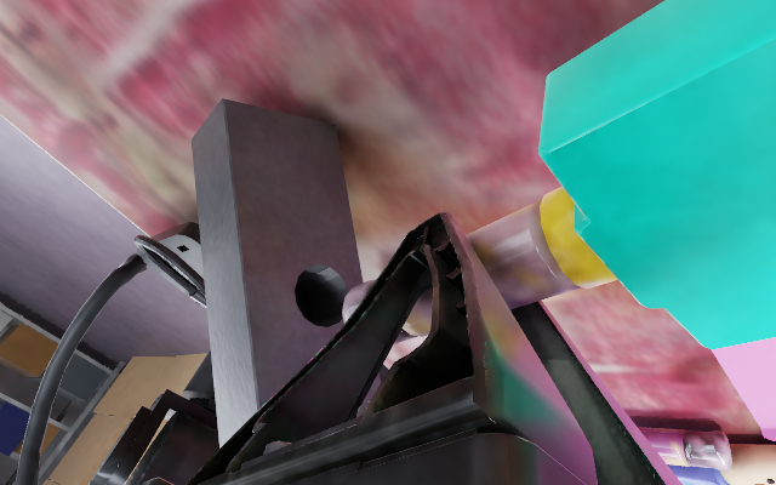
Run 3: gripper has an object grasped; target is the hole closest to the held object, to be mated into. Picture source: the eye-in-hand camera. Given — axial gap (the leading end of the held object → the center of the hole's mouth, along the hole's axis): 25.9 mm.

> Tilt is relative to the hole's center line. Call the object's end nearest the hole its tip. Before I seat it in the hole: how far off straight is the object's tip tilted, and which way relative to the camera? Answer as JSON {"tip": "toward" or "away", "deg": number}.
{"tip": "toward", "deg": 3}

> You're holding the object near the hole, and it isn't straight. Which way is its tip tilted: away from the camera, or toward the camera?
toward

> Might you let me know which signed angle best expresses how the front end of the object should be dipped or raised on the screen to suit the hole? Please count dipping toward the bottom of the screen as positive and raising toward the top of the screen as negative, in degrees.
-3°

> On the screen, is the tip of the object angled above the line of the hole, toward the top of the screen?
No

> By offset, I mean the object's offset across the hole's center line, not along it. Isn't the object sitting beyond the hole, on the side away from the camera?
No

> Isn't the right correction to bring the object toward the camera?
No

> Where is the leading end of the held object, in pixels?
x=366, y=318

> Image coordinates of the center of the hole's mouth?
x=323, y=295

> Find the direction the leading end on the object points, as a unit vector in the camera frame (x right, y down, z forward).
[-0.66, 0.35, 0.66]

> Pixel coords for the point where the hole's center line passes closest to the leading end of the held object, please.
x=367, y=277

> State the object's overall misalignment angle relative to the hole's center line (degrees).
4
